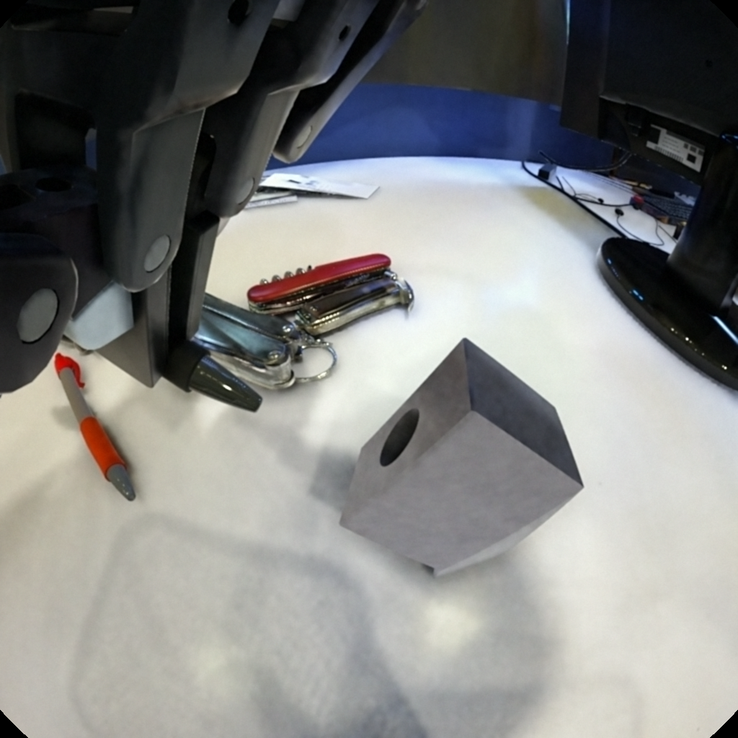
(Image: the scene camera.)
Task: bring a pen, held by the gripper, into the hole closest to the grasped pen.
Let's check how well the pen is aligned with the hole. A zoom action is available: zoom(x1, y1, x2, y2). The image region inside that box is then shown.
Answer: zoom(180, 270, 550, 640)
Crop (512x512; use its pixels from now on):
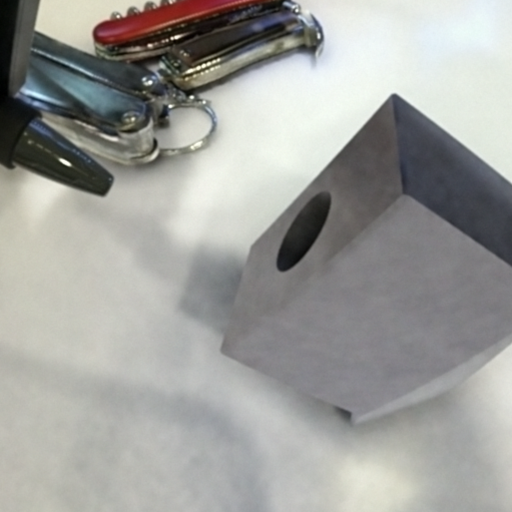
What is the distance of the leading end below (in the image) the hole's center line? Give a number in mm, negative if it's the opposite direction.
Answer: 11.0
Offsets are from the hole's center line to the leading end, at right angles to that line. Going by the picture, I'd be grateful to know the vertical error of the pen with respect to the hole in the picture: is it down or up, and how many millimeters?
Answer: Down, 11.0 mm
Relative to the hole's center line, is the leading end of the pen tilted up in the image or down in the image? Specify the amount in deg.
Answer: 4° up
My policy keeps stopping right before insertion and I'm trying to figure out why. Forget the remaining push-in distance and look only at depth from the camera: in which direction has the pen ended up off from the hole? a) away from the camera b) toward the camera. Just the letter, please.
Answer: a
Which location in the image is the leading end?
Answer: [110, 188]
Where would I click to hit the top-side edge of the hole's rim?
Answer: [325, 190]
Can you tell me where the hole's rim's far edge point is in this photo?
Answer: [289, 226]
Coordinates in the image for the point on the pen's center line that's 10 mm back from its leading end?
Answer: [60, 160]
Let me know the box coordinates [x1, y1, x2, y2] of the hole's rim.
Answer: [276, 190, 331, 271]
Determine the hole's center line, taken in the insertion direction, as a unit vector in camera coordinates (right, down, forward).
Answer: [0.83, 0.54, 0.14]
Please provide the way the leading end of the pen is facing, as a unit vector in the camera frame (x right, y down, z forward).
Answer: [0.87, 0.47, 0.15]
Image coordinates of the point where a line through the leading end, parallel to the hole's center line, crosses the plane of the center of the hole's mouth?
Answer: [267, 281]
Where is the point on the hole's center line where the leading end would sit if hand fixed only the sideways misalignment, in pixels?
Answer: [144, 132]
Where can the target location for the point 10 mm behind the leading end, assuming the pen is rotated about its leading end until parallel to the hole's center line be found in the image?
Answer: [62, 156]
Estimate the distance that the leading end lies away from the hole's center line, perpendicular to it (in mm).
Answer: 11.3
